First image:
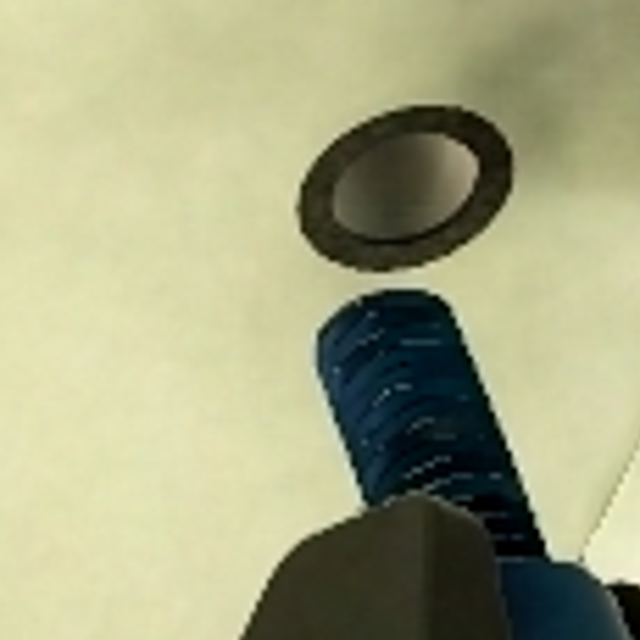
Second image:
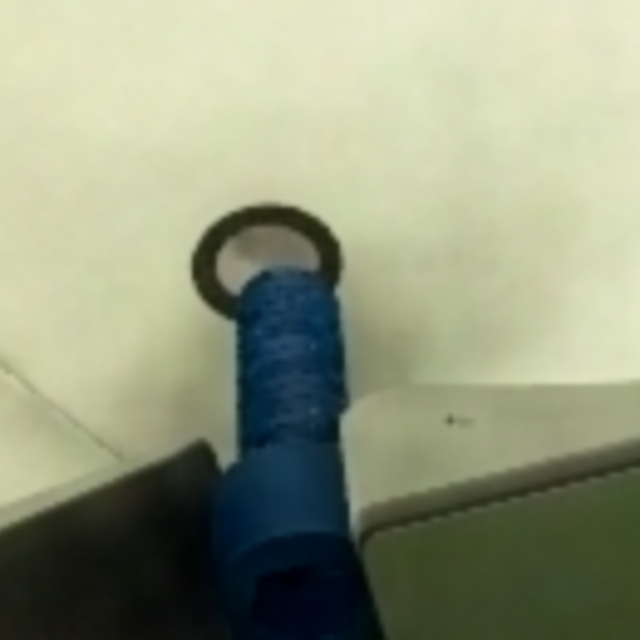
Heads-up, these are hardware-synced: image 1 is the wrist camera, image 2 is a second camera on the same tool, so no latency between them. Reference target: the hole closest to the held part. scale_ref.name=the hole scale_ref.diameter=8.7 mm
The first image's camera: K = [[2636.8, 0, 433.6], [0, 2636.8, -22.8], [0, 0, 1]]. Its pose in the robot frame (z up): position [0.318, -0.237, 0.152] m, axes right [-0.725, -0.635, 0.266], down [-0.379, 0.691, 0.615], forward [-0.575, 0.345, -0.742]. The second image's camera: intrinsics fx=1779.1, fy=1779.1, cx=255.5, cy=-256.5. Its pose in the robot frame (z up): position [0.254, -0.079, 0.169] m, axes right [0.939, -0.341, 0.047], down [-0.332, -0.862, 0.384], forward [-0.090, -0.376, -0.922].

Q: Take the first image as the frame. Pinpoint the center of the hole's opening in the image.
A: (406,191)
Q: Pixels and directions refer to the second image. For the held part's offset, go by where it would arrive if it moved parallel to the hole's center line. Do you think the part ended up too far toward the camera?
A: Yes
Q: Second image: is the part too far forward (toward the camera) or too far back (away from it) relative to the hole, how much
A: too far forward, 3.8 mm
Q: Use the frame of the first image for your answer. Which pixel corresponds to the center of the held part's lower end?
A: (382,334)
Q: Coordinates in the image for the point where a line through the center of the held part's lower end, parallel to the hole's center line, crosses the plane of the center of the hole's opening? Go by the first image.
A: (340,214)
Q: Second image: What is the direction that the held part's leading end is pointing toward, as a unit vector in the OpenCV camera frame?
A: [-0.03, -0.38, 0.92]
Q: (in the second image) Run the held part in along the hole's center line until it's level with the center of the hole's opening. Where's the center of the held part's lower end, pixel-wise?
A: (280,229)
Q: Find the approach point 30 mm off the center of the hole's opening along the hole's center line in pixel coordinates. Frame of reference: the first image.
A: (562,600)
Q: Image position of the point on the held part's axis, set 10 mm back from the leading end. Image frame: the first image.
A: (431,472)
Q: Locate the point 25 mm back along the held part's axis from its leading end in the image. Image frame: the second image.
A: (307,558)
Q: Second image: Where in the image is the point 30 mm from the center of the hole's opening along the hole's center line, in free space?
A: (289,546)
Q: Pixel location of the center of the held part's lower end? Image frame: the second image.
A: (288,306)
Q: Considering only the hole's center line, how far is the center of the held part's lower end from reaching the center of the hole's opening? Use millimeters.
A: 9.7 mm
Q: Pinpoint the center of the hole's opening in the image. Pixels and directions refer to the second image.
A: (267,266)
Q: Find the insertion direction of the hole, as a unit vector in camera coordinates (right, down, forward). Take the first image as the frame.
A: [-0.27, -0.62, 0.74]
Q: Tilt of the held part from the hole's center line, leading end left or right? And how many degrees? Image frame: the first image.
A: 0°
